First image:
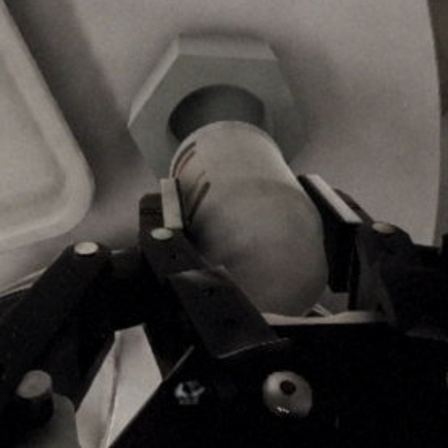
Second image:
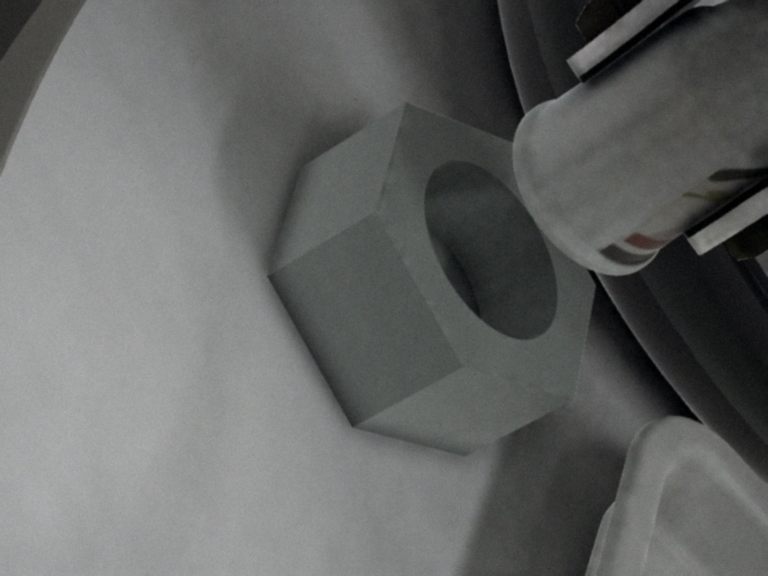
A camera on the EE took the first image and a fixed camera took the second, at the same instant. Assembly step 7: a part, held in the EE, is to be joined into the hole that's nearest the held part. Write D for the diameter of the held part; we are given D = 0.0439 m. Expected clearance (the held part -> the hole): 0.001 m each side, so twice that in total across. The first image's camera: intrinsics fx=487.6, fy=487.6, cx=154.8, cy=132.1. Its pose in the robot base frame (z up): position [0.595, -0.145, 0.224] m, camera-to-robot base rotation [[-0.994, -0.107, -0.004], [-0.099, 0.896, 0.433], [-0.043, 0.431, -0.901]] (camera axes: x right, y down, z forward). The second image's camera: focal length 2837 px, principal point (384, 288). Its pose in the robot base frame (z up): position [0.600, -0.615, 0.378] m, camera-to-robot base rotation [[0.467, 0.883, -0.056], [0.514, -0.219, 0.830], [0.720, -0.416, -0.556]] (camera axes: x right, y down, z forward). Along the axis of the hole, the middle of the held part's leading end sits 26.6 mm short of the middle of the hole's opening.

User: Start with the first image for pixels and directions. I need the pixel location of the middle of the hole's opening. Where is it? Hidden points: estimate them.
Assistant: (219, 134)
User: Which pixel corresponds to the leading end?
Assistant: (226, 174)
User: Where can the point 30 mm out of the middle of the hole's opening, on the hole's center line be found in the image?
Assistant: (225, 169)
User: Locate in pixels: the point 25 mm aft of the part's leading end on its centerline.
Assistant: (238, 203)
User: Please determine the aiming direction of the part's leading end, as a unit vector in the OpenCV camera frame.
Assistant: [-0.03, -0.30, 0.95]
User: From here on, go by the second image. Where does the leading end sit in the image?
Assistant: (584, 190)
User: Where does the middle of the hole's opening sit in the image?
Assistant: (492, 249)
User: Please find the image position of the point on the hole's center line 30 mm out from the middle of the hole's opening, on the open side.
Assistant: (590, 193)
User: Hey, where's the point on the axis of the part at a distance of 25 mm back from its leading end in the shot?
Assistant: (658, 139)
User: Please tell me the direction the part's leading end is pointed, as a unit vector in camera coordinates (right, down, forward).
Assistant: [-0.61, 0.43, 0.67]
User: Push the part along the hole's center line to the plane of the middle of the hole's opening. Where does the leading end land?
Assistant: (497, 240)
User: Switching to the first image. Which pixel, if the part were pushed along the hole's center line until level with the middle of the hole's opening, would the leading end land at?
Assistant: (221, 143)
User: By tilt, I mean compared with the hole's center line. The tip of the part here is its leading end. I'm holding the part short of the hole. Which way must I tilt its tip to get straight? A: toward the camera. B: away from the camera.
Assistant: A
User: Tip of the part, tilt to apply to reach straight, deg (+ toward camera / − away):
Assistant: 7°
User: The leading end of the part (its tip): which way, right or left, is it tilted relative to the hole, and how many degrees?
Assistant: Left, 6°
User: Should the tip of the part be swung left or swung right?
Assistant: It should be swung right.
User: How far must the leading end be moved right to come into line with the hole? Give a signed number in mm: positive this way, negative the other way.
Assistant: 0
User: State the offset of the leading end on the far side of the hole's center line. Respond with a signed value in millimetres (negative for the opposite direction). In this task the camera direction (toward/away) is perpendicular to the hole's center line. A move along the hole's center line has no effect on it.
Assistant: 4
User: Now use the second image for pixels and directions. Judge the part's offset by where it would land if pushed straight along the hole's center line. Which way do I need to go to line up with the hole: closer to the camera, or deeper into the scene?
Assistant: Closer to the camera.
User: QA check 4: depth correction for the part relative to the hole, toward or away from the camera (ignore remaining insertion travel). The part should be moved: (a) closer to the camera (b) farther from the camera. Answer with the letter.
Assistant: a
